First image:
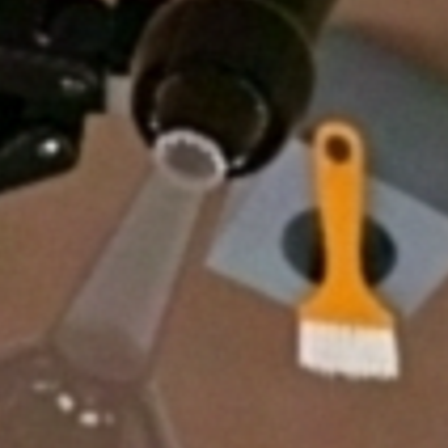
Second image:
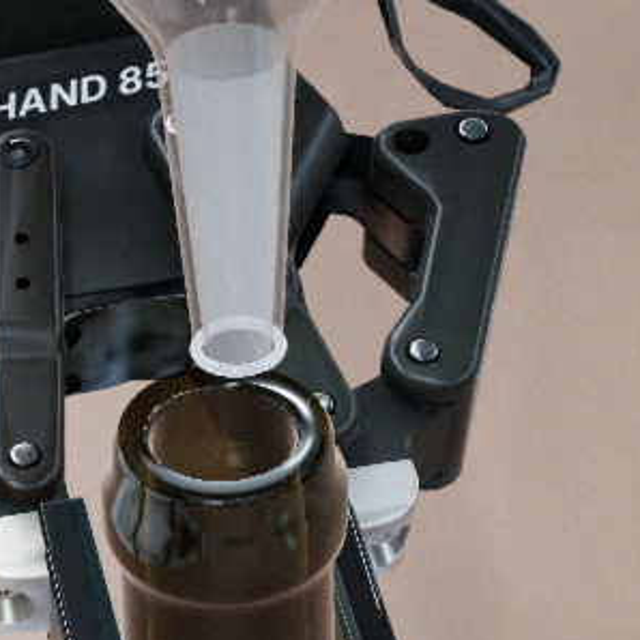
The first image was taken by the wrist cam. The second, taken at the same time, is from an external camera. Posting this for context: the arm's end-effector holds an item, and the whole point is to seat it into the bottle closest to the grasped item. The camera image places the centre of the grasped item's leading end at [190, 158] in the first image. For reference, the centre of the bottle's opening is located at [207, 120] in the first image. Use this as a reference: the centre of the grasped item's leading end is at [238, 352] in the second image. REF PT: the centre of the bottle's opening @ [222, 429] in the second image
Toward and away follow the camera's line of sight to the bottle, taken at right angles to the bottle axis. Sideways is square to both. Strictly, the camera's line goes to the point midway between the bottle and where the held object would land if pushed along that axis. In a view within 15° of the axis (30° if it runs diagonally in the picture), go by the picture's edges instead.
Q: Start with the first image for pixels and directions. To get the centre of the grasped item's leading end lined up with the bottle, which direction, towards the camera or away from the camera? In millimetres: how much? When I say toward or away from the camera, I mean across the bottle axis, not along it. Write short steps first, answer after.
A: The first image: leading end at [190, 158], bottle at [207, 120]
The second image: leading end at [238, 352], bottle at [222, 429]
Let g be the gap along the axis, d the offset away from the first image's camera, and s the offset to the right in the first image
s ≈ -0.2 mm
In the first image it looks 6.9 mm out along the axis: 0.67 g + 0.74 d = 6.9
In the second image it looks 2.2 mm across the axis (right is positive): -1.0 d - 0.03 s = 2.2
Solving: g = 12.7 mm, d = -2.2 mm
So: Away, 2.2 mm
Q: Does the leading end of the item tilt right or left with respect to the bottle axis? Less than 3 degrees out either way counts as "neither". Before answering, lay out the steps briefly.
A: Leading end at [190, 158]
50 mm back along its center line: [82, 387]
If it were straight, that would be at [104, 390]
The difference has a component of 21.5 px left
At about 7.03 px/mm, that's 21.5 / 7.03 = 3.1 mm
Its back end leans asin(3.1 / 50) = 4° that way, so its leading end points right
So: Right
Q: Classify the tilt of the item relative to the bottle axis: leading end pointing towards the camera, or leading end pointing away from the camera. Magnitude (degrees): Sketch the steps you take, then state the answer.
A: Leading end at [190, 158]
50 mm back along its center line: [82, 387]
If it were straight, that would be at [104, 390]
The difference has a component of 5.6 px away from the camera
At about 4.06 px/mm, that's 5.6 / 4.06 = 1.4 mm
Its back end leans asin(1.4 / 50) = 2° that way, so its leading end points towards the camera
So: Towards, 2 degrees
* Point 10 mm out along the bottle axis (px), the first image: [192, 157]
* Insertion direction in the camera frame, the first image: [0.14, -0.74, 0.65]
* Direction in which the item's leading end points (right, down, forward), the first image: [0.21, -0.74, 0.64]
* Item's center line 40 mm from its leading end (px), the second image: [226, 71]
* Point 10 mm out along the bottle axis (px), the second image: [221, 369]
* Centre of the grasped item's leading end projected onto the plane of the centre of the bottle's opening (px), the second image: [239, 428]
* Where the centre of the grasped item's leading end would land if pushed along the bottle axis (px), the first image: [209, 110]
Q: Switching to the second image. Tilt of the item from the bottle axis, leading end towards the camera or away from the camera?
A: Towards
